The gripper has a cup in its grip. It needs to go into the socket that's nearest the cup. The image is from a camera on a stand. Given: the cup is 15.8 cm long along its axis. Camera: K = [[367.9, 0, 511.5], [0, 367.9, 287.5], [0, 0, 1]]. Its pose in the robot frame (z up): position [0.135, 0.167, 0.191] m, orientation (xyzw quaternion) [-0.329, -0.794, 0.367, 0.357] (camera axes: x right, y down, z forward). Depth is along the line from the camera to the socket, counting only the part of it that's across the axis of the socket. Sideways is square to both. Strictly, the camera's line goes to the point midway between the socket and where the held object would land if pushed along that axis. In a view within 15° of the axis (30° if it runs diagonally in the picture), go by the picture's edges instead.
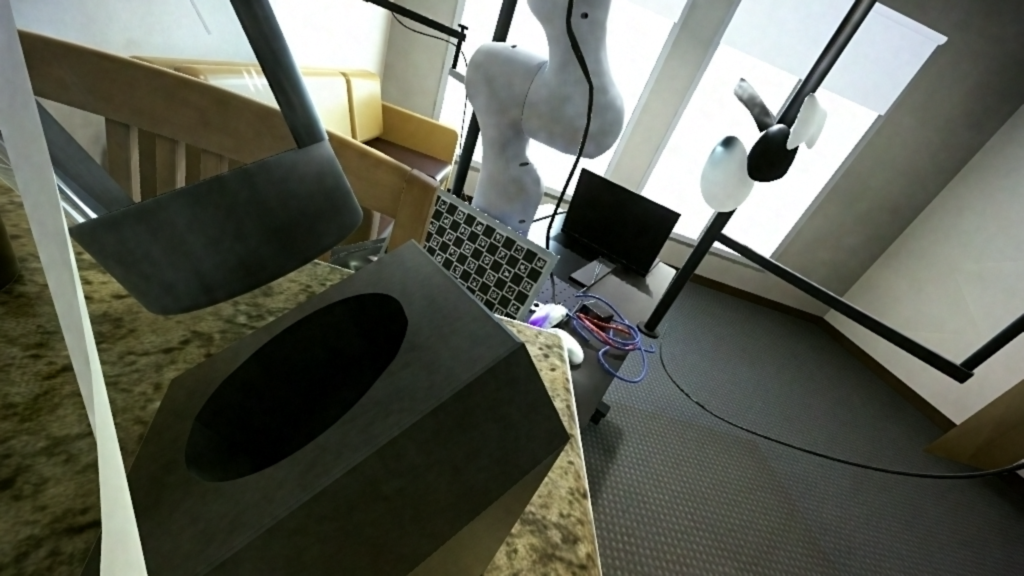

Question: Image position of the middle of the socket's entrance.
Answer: (302, 366)

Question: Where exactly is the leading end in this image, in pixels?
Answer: (269, 257)

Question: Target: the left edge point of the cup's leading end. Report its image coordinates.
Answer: (154, 312)

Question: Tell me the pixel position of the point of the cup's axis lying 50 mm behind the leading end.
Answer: (167, 111)

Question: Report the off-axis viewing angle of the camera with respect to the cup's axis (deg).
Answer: 79°

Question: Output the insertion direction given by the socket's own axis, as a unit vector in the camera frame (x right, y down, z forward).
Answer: [0.35, 0.76, 0.55]

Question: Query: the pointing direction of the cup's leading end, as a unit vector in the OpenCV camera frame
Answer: [0.28, 0.83, 0.49]

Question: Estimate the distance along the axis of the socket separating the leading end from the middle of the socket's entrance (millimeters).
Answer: 30 mm

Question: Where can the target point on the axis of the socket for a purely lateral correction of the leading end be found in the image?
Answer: (235, 301)

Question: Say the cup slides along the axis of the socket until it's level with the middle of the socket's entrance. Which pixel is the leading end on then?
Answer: (321, 316)

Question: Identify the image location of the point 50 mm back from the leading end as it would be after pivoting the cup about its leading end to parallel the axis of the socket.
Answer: (147, 117)

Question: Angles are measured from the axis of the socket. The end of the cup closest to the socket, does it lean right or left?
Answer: It leans left.

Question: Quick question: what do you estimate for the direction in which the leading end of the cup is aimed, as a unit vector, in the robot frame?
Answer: [-0.33, 0.48, -0.81]

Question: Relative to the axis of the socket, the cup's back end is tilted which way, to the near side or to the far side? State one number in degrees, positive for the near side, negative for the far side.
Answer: -1

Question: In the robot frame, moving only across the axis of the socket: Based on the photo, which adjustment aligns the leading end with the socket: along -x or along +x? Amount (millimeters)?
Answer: +x, 21 mm

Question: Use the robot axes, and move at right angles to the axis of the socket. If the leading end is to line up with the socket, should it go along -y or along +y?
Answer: +y

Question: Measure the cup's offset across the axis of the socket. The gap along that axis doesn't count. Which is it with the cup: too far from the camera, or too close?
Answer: Too far from the camera, 25 mm.

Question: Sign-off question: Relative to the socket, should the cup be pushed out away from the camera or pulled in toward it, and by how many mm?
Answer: In toward the camera, 25 mm

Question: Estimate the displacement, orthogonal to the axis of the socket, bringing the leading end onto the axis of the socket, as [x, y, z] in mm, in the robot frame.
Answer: [20.8, 21.6, 1.8]
